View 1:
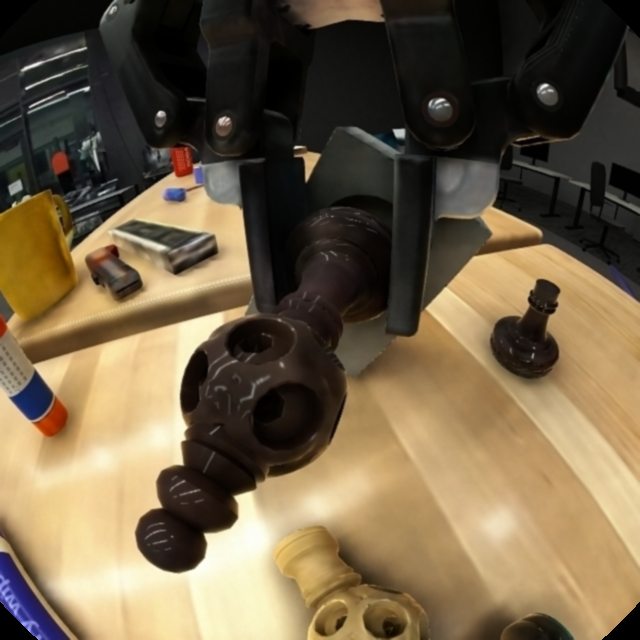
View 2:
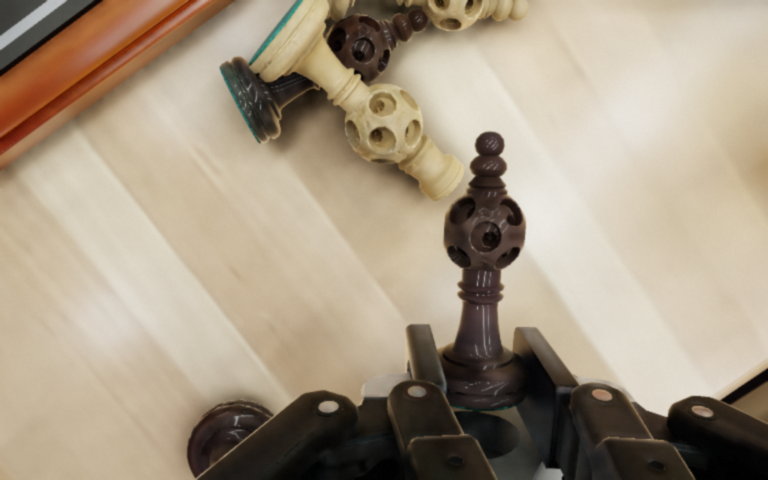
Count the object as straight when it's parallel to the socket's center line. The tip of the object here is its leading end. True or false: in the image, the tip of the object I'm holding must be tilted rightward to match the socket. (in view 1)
False

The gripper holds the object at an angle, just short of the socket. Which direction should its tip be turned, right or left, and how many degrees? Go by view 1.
Left, 3 degrees

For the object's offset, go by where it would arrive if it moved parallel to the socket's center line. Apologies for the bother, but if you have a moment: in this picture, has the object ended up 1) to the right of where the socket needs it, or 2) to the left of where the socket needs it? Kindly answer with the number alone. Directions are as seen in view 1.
2

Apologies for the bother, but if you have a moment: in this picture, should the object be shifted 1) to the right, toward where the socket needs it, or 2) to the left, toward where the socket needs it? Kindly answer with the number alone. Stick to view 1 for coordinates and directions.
1

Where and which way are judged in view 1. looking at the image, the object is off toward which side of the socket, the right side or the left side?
the left side
